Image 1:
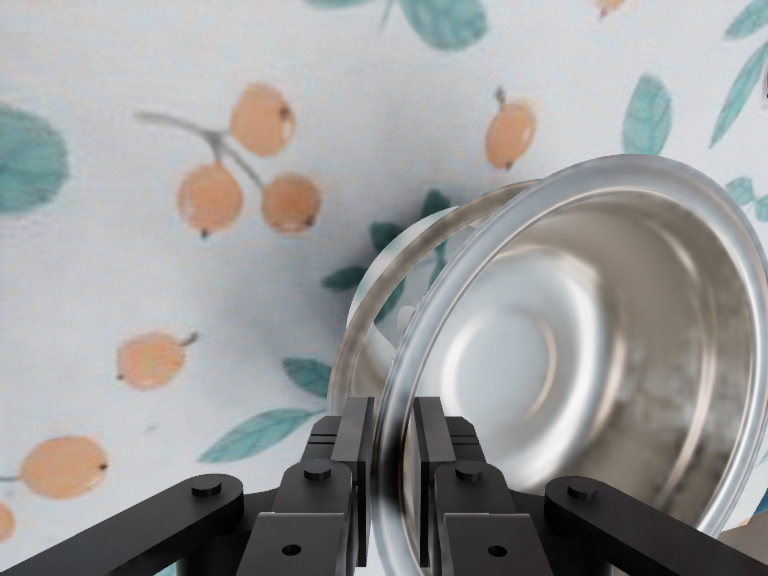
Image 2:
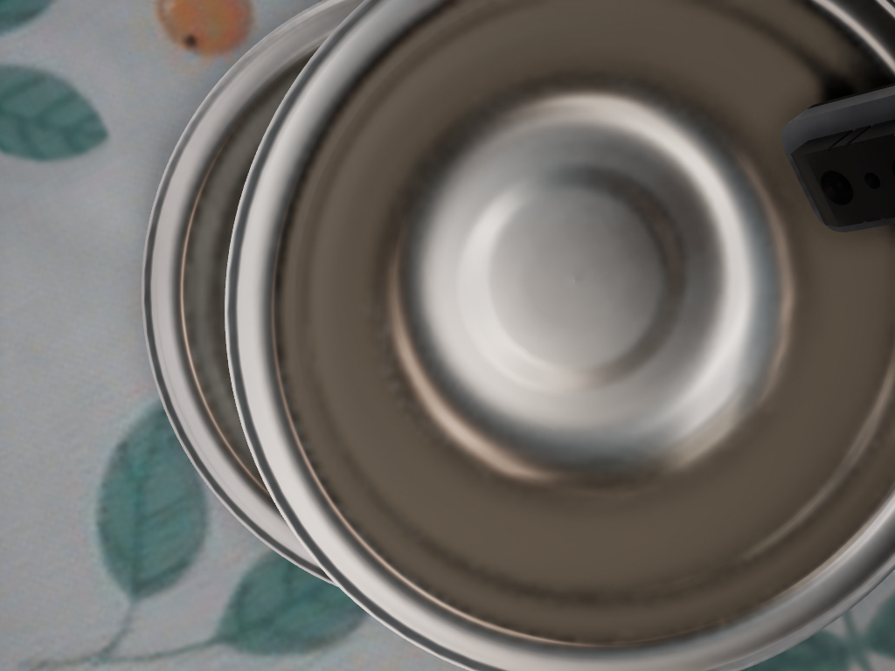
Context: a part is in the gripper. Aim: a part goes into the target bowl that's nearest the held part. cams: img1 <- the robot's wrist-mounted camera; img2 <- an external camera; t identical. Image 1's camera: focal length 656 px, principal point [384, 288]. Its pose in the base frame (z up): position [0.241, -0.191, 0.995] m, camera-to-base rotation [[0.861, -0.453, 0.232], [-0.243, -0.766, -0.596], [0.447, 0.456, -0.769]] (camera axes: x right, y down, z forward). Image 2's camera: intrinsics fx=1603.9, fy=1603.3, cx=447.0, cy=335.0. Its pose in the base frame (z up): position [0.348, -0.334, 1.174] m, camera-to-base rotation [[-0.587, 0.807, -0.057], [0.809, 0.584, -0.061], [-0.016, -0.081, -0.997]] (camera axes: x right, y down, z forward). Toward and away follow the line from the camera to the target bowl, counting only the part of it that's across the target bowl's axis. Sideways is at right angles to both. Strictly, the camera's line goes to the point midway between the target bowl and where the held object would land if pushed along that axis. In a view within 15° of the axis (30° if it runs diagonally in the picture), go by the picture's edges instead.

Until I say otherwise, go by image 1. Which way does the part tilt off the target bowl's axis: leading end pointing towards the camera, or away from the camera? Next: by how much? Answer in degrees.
Away, 12 deg
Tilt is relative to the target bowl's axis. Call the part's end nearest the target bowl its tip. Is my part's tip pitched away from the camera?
Yes.
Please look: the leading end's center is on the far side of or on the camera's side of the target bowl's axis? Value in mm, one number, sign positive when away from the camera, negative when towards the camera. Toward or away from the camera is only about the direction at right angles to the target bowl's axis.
-20.4
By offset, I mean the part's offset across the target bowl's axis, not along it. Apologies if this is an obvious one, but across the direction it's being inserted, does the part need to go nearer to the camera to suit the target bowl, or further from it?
further
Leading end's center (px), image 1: [500, 371]
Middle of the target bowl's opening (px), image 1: [502, 359]
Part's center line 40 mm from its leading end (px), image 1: [595, 419]
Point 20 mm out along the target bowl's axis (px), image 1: [538, 392]
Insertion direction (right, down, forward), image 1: [-0.45, -0.46, 0.77]
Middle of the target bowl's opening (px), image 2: [466, 284]
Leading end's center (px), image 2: [573, 278]
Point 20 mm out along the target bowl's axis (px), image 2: [465, 272]
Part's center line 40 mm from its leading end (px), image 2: [624, 306]
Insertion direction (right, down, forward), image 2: [0.02, 0.08, 1.00]
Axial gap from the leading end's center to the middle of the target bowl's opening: 19.1 mm
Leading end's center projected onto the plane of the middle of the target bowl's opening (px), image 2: [567, 289]
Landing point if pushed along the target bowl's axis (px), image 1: [466, 339]
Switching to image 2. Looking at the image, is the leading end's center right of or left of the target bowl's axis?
Right
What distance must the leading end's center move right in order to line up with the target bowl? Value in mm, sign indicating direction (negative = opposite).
-20.6
